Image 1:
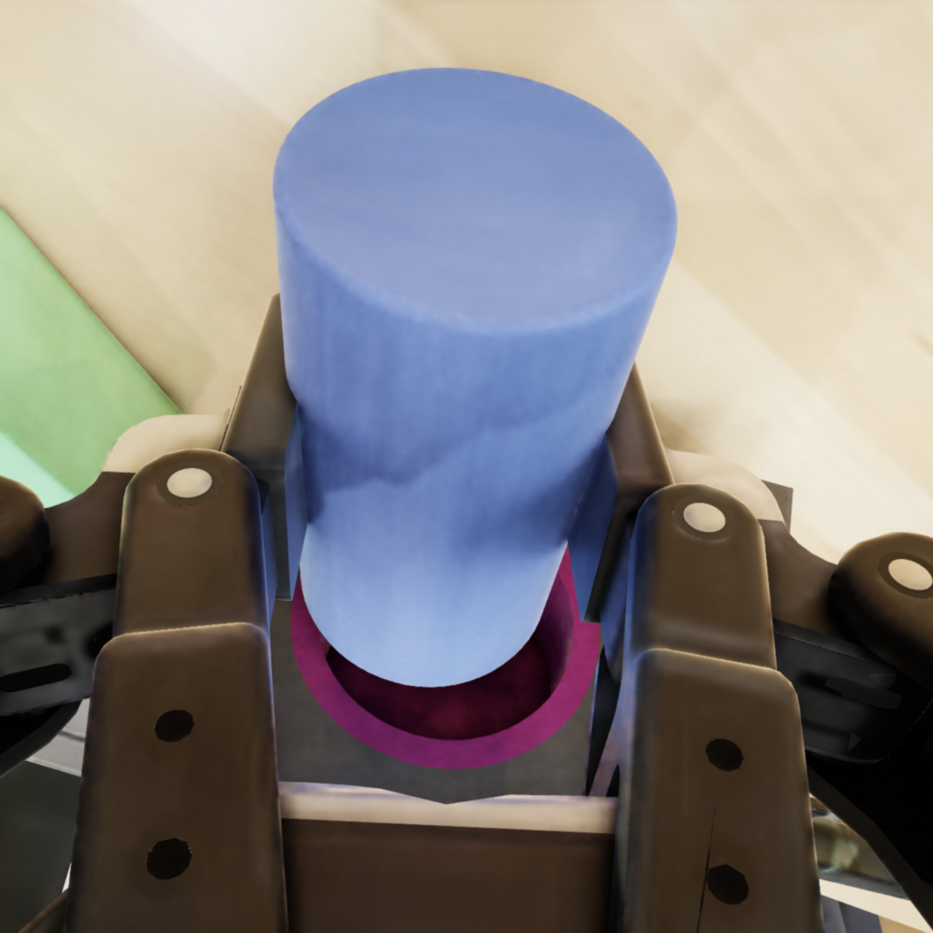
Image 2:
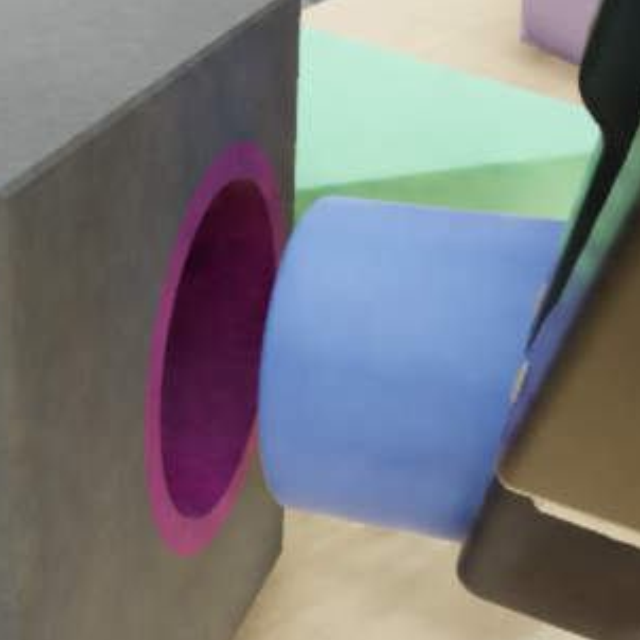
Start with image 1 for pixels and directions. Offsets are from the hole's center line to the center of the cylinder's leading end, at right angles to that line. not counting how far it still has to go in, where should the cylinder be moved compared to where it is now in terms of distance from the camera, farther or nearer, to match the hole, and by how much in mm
nearer, 2 mm
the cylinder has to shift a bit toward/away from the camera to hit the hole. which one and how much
toward, 2 mm
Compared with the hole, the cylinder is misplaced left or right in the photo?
Left
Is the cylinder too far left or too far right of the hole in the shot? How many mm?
Left, 4 mm
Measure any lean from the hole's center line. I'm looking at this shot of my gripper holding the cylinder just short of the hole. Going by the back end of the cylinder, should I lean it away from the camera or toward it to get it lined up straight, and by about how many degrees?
Away from the camera, 3°
